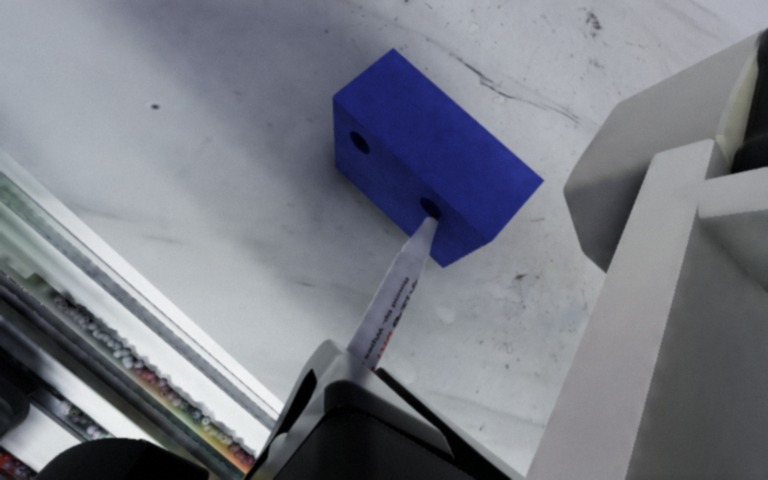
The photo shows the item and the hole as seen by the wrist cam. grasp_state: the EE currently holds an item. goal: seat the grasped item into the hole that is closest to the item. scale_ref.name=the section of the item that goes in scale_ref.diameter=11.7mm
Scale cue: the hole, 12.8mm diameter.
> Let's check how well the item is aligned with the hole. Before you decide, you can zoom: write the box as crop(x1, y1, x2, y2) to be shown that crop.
crop(350, 170, 470, 290)
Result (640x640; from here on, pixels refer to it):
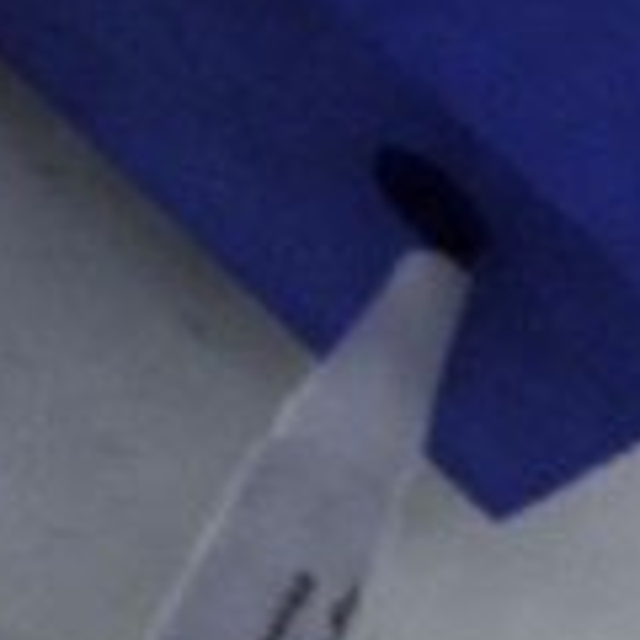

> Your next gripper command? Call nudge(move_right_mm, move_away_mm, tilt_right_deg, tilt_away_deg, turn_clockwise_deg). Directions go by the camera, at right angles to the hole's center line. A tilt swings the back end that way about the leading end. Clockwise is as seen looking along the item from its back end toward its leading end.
nudge(-3.3, 1.1, -14, 9, 0)
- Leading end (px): (461, 226)
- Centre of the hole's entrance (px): (429, 202)
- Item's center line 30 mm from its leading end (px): (311, 514)
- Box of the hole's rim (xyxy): [372, 145, 488, 258]
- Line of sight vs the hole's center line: 65 degrees

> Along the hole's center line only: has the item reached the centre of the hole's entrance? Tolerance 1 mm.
Yes
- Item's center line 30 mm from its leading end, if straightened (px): (225, 471)
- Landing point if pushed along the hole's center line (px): (461, 225)
